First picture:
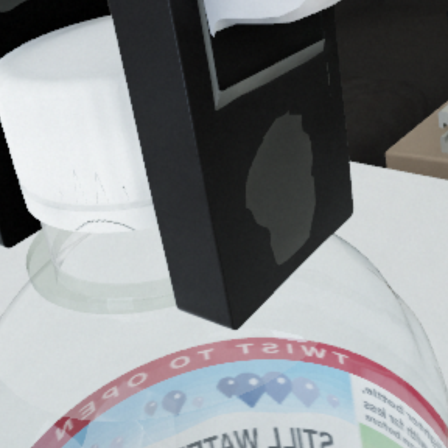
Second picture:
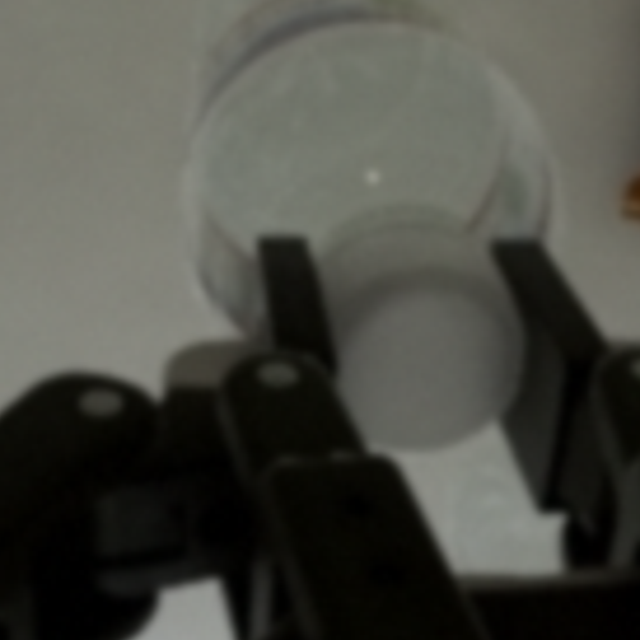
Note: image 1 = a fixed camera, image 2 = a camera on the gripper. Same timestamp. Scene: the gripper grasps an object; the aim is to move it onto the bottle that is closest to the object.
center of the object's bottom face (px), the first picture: (155, 163)
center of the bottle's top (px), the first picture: (161, 221)
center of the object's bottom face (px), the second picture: (402, 313)
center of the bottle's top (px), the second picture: (401, 306)
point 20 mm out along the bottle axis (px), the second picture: (422, 373)
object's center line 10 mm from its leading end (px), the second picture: (413, 348)
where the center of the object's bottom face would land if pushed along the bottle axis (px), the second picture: (396, 294)
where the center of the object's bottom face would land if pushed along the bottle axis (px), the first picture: (166, 212)
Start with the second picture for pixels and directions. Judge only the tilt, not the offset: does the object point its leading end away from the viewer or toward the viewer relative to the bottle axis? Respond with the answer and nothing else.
toward
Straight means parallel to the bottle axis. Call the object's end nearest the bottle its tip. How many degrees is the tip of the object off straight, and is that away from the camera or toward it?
2°, toward the camera
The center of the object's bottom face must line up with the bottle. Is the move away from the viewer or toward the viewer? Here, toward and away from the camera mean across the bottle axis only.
away
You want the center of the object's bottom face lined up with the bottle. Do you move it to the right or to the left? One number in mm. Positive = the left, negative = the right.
-0.2
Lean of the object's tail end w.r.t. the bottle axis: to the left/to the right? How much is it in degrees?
0 degrees
